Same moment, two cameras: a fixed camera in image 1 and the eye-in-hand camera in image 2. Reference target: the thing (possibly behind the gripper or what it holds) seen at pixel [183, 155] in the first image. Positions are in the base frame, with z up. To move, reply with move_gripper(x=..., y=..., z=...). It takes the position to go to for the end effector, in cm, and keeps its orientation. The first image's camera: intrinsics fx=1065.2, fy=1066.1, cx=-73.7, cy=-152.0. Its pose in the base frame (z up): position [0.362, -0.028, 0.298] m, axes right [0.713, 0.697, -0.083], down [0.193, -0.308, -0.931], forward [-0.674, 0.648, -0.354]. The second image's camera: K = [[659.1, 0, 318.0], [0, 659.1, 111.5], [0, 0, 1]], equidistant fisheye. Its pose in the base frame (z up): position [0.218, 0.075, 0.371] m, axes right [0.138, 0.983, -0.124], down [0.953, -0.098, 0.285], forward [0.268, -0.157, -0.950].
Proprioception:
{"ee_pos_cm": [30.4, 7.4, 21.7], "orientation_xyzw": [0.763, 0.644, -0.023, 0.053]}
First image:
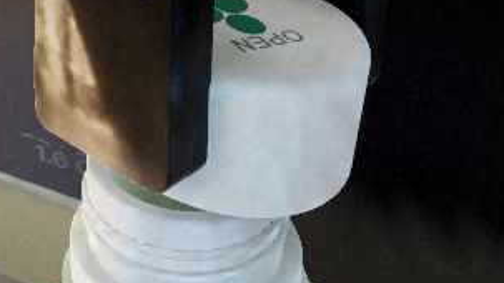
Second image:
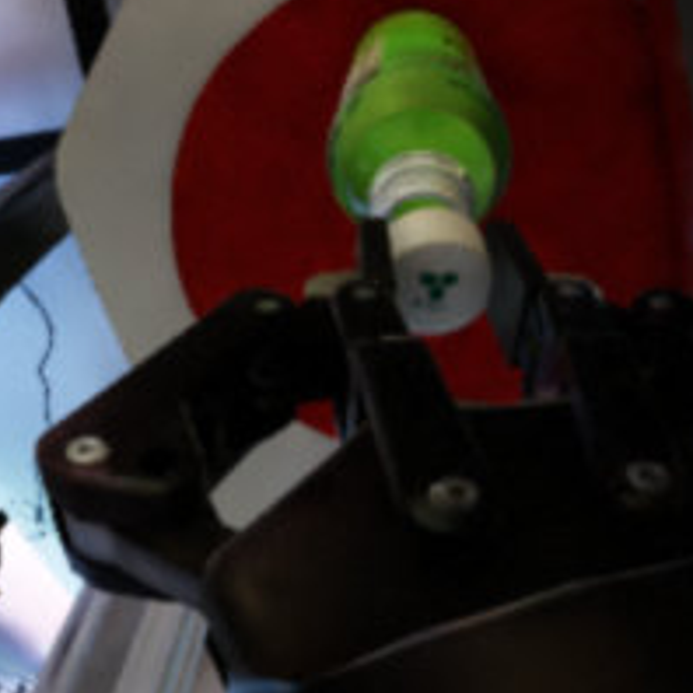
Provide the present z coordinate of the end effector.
21.7

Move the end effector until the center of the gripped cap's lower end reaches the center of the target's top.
move_gripper(x=29.9, y=7.3, z=21.3)
